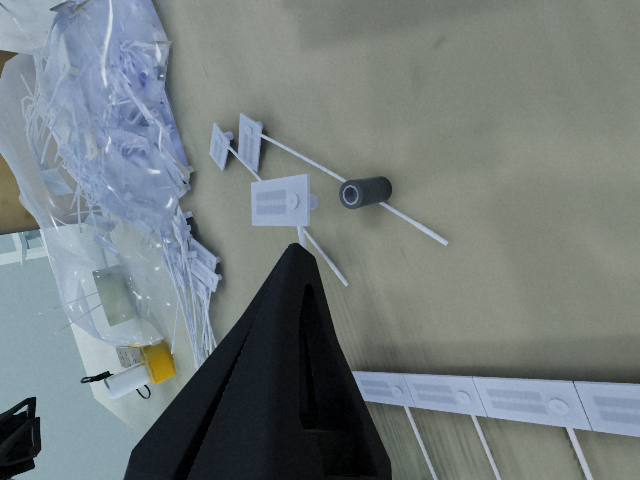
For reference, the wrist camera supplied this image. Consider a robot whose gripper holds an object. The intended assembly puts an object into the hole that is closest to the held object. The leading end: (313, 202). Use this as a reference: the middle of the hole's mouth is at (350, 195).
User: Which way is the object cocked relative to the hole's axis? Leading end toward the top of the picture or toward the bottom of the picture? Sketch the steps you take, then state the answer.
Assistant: Leading end at (313, 202)
10 mm back along its center line: (295, 201)
If it were straight, that would be at (296, 205)
The difference has a component of 4.3 px toward the top of the picture
At about 2.5 px/mm, that's 4.3 / 2.5 = 1.7 mm
Its rear end leans asin(1.7 / 10) = 10° that way, so its leading end points toward the bottom of the picture
=> Down
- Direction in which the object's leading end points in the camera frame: [0.70, -0.05, 0.71]
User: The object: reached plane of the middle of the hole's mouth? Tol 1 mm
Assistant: No
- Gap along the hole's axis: 27.1 mm
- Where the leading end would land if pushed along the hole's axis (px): (350, 194)
